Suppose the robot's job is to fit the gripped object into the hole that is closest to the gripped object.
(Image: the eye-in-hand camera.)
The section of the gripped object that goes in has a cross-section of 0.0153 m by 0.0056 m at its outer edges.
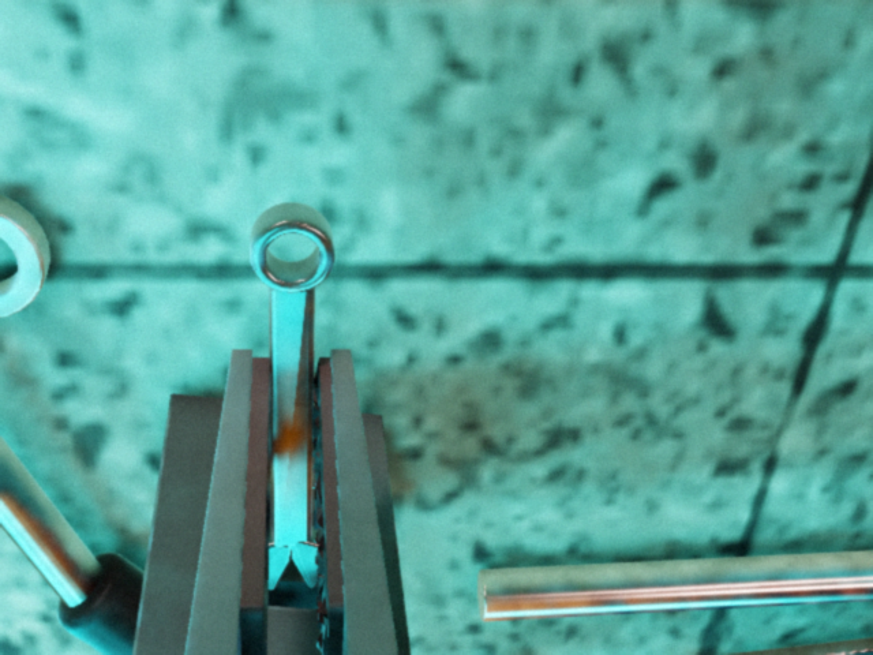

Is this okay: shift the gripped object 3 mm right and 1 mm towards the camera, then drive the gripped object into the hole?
No. Swing the gripped object's back end 8.7° right, pivoting on its leading end. Then make that move, and guide it straight in.
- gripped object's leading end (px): (291, 581)
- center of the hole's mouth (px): (305, 595)
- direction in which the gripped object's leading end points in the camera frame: [-0.08, 0.84, 0.54]
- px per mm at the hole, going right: 5.2
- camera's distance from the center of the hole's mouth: 20.6 cm
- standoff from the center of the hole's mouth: 2 mm
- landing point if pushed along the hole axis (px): (289, 587)
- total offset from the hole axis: 4 mm
